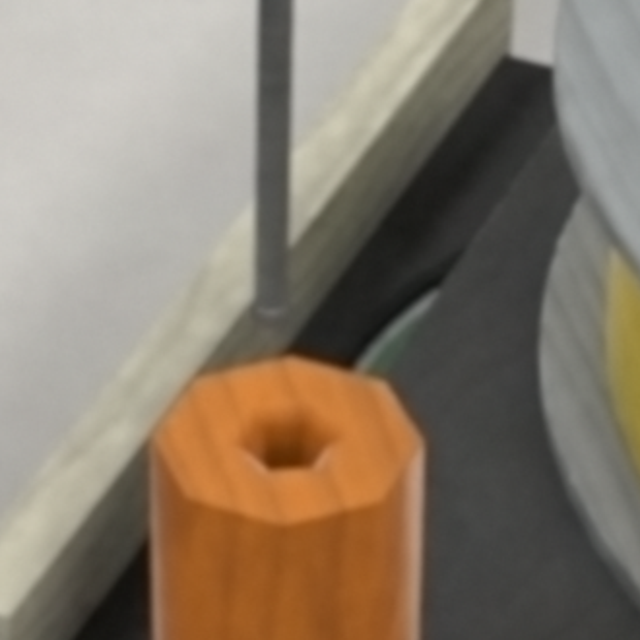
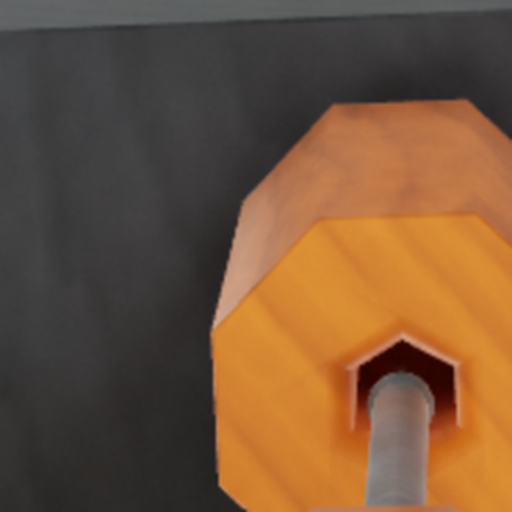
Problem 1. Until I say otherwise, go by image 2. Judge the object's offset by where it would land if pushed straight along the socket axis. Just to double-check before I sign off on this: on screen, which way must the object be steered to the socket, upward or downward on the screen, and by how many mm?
Downward, 3.5 mm
